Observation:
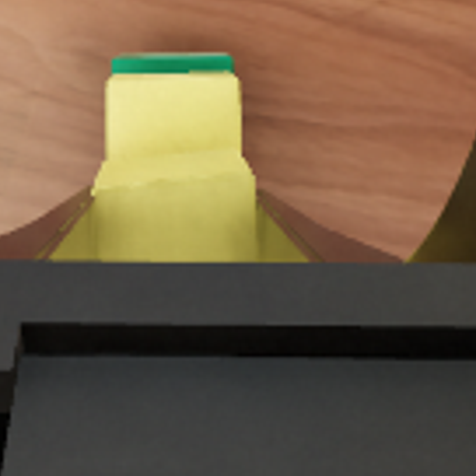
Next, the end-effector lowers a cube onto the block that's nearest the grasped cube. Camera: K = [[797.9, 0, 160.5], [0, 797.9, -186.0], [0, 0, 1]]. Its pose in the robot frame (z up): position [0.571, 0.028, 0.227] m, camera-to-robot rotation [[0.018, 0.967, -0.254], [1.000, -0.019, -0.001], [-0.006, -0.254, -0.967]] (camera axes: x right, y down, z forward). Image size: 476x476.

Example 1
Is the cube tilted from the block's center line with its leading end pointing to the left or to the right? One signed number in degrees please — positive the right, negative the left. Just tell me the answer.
0
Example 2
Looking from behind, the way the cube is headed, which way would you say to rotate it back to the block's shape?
Clockwise.
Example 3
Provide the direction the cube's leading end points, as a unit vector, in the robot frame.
[-0.01, 0.01, -1.00]
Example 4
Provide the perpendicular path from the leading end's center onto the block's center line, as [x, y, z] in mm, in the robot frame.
[0.1, 0.0, 0.0]
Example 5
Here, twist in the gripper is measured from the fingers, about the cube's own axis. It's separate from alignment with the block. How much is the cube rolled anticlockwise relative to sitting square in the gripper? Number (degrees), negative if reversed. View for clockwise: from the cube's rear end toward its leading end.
5
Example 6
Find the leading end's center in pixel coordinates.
[176, 232]
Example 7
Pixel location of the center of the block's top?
[176, 230]
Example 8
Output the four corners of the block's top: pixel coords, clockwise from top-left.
[106, 78], [240, 75], [253, 398], [106, 400]
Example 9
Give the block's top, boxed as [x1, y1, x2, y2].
[106, 75, 253, 400]
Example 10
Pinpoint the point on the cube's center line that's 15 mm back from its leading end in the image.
[177, 253]
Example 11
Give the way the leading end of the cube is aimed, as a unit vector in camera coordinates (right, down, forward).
[0.01, 0.24, 0.97]
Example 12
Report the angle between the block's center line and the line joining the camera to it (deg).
13°
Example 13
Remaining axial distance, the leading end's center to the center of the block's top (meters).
Can't tell exactly from nearly end-on: roughly 0.0000 to 0.0060 m. A look from the side would help.
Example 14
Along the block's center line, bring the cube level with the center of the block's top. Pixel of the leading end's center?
[176, 230]
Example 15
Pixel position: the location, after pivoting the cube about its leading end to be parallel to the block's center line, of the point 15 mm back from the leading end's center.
[177, 252]
